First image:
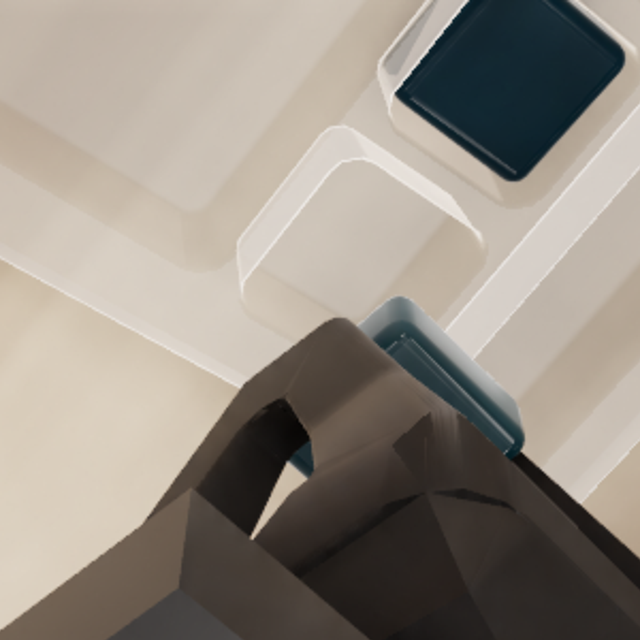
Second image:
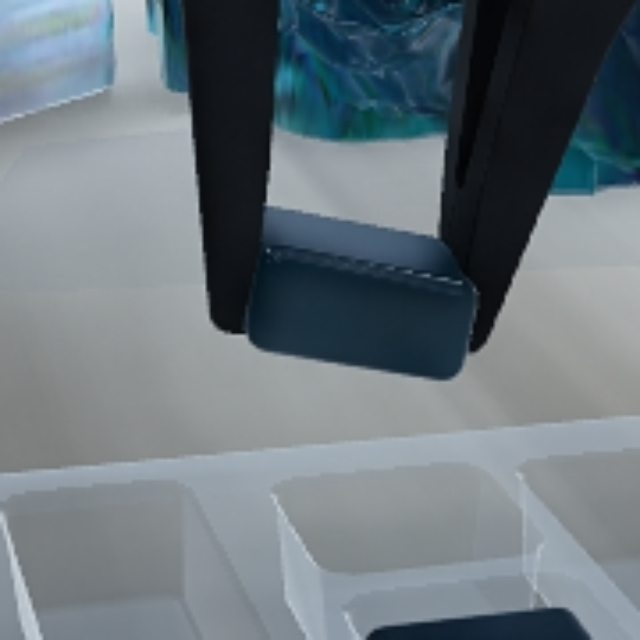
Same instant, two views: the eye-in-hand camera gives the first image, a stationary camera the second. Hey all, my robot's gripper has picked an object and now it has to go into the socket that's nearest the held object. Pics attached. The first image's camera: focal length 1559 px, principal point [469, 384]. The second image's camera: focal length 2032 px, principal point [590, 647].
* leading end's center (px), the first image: [395, 402]
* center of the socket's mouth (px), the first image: [364, 274]
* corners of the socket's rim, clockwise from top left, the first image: [350, 148], [498, 246], [377, 388], [227, 303]
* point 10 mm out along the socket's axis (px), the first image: [381, 317]
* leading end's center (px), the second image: [342, 342]
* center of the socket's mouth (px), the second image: [405, 515]
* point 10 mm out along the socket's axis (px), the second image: [406, 419]
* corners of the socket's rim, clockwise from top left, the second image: [266, 481], [476, 460], [553, 550], [324, 577]
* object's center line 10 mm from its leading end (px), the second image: [362, 240]
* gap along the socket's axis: 16.2 mm
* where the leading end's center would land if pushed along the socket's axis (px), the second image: [343, 498]
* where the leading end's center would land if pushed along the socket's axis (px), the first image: [368, 327]
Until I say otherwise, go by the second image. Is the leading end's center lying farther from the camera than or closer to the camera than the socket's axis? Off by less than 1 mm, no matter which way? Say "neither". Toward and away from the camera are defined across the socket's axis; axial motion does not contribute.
farther
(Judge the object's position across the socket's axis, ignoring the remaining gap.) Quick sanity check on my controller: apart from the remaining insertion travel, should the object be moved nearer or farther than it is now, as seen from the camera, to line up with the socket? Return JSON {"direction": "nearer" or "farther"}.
{"direction": "nearer"}
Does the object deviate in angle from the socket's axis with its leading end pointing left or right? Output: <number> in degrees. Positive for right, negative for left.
-11
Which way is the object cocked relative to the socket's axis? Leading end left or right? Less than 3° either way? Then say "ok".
left
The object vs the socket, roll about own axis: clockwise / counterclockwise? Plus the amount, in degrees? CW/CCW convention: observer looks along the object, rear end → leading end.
9° clockwise
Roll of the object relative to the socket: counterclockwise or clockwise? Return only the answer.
clockwise
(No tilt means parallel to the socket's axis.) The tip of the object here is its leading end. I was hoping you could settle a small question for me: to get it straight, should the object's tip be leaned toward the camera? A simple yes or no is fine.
No
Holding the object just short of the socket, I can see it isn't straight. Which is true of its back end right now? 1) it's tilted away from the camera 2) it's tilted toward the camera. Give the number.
1
